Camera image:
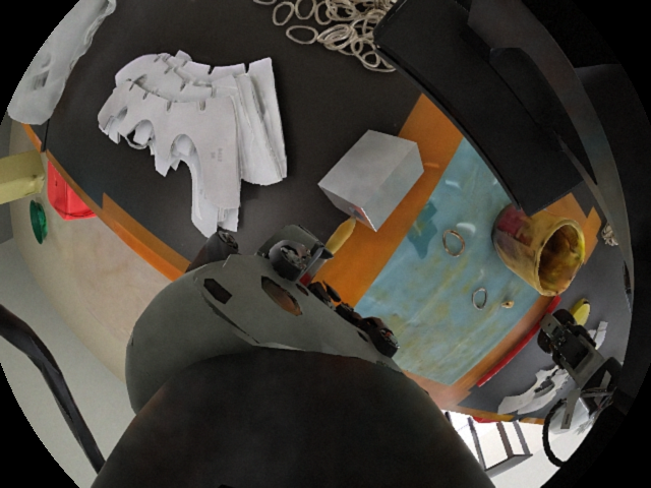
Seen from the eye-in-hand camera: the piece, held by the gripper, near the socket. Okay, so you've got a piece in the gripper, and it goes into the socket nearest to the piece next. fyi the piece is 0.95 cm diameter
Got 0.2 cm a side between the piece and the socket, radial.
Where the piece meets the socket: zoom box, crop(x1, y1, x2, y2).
crop(300, 170, 410, 280)
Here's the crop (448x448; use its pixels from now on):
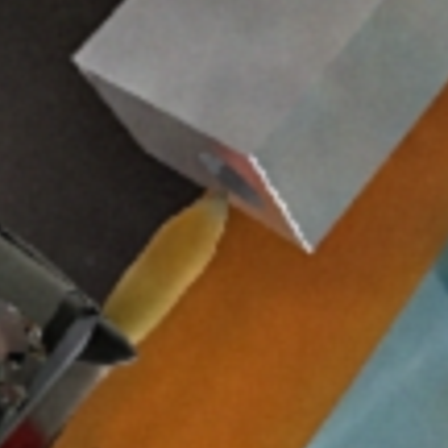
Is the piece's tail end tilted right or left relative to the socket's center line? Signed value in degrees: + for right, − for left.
+1
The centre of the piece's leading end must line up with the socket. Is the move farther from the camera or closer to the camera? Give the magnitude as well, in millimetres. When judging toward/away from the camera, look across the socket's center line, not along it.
Can't tell exactly from this view: probably between 11 mm closer and 3 mm farther. I'd look again from closer, or from another side.
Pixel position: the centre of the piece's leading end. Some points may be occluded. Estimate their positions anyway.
[229, 191]
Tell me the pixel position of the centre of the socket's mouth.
[233, 181]
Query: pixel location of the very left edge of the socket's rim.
[200, 153]
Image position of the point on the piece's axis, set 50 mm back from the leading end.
[32, 429]
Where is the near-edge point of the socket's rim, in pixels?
[239, 174]
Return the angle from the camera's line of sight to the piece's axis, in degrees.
74 deg
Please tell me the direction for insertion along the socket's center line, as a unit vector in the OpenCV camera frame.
[0.65, -0.76, 0.04]
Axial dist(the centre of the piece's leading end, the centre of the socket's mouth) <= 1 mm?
Yes
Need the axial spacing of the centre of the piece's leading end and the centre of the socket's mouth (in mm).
0 mm
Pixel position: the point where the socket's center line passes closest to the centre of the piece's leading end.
[232, 182]
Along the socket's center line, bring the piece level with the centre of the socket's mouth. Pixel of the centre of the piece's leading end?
[229, 190]
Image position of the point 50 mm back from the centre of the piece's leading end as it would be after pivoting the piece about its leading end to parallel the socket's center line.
[30, 425]
